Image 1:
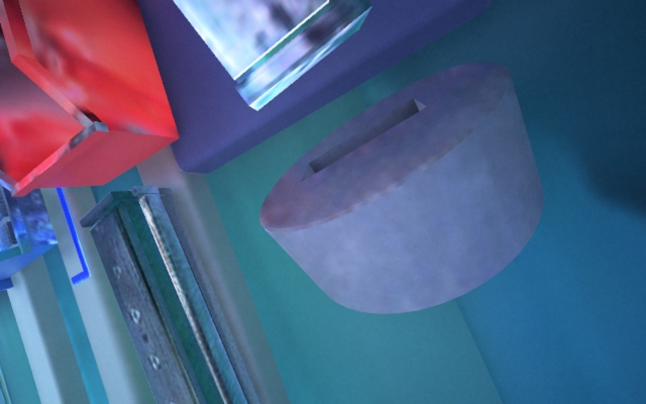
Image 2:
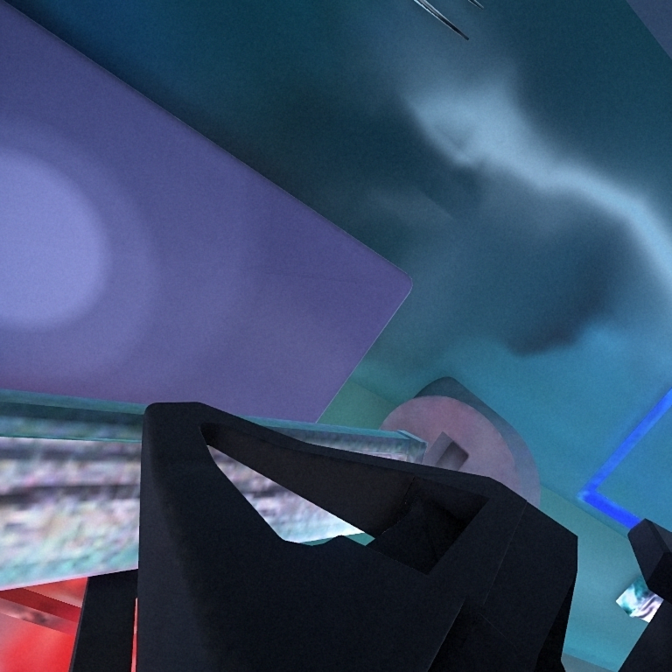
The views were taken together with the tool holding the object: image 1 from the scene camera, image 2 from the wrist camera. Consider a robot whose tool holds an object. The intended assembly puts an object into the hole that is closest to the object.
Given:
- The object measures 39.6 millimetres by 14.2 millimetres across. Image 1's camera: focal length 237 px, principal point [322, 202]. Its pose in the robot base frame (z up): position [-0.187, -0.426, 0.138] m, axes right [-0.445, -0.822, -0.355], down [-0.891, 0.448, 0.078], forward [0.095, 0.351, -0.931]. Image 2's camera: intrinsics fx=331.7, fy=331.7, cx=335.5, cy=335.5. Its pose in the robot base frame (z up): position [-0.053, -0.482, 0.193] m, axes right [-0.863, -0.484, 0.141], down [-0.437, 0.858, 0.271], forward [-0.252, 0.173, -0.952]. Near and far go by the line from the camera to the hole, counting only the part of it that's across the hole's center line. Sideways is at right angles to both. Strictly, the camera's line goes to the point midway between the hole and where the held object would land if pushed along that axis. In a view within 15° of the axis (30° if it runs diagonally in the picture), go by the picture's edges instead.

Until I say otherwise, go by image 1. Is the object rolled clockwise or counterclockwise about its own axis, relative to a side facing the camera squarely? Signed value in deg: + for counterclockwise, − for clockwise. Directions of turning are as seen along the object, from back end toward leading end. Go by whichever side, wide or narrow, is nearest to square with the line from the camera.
+11
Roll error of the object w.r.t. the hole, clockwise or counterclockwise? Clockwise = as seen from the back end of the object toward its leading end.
Counterclockwise
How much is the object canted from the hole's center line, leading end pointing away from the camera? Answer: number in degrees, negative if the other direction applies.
-6
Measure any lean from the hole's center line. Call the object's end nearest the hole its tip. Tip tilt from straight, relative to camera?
6° toward the camera.
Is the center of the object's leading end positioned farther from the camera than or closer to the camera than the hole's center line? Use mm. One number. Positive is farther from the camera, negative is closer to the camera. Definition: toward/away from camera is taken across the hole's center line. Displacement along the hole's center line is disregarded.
-1
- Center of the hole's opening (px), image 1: [356, 140]
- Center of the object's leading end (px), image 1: [308, 64]
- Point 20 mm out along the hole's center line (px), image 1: [321, 83]
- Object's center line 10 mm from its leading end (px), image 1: [285, 30]
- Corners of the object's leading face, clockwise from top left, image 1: [248, 105], [373, 4], [359, 29], [257, 110]
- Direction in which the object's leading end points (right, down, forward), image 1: [0.59, 0.76, 0.27]
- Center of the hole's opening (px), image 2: [432, 475]
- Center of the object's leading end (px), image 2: [404, 480]
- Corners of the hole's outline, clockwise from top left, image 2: [442, 430], [469, 454], [421, 522], [398, 494]
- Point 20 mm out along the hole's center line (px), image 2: [410, 477]
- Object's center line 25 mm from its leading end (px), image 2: [364, 481]
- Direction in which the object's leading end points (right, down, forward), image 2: [0.76, 0.25, 0.61]
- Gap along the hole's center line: 26 mm
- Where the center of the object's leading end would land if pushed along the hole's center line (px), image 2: [432, 477]
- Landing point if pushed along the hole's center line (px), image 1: [355, 141]
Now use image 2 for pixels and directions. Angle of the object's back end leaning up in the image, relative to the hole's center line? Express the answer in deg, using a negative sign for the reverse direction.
+2
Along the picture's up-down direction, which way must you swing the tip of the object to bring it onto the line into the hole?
Upward
